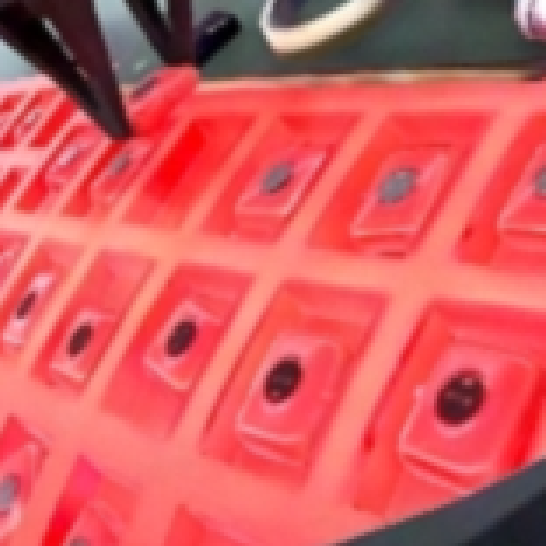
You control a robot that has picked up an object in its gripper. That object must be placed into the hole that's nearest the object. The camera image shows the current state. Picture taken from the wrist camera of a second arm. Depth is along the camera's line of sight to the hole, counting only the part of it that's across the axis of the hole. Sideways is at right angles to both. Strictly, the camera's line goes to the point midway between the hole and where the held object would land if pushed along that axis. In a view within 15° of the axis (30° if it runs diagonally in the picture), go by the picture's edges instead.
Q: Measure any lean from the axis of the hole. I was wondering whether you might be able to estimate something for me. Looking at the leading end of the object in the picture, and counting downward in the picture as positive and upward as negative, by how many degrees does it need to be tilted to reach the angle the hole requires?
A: -8°
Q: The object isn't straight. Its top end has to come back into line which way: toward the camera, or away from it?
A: toward
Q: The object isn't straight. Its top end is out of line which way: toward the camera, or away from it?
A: away
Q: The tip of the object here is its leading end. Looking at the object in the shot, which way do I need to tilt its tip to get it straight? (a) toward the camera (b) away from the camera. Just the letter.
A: b
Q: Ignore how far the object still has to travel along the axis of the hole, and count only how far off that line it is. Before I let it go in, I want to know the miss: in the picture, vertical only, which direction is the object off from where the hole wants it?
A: Up
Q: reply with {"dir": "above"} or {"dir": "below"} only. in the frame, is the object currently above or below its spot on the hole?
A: {"dir": "above"}
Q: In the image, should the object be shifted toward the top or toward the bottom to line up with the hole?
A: Toward the bottom
